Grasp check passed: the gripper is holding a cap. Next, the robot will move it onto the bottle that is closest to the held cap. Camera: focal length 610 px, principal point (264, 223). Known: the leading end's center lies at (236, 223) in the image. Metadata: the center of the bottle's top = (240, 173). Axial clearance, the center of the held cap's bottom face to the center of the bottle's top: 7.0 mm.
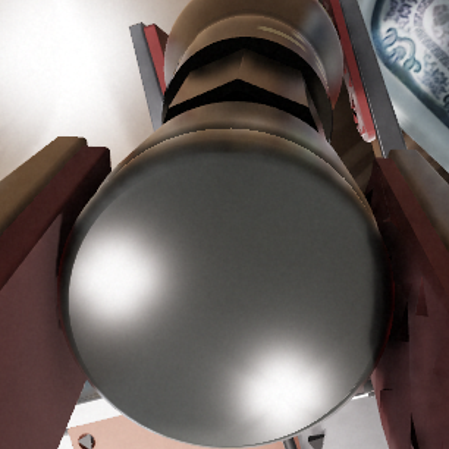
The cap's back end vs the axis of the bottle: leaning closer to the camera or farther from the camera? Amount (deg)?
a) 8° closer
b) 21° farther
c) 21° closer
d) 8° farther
a
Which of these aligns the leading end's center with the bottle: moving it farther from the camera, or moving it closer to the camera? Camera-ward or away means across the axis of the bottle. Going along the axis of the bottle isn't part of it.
Closer
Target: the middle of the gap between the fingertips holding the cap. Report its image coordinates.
(235, 230)
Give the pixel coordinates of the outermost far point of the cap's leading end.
(223, 331)
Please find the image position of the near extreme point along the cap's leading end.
(251, 102)
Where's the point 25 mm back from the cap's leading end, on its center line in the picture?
(226, 304)
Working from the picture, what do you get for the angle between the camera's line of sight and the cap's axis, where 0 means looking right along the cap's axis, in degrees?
17°
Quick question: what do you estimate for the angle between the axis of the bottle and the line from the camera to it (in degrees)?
20°
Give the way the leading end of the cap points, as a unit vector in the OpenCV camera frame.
[-0.01, -0.29, 0.96]
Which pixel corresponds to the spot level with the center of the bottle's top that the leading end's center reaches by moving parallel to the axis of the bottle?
(239, 202)
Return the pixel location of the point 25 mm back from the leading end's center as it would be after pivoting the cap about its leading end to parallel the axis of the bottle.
(223, 337)
